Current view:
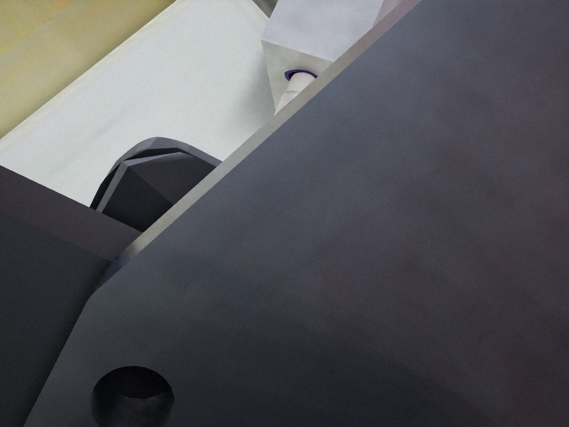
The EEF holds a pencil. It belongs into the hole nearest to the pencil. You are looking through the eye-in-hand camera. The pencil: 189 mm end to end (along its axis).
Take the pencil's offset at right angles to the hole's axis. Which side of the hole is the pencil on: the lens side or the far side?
the lens side
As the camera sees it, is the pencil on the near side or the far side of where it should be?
the near side
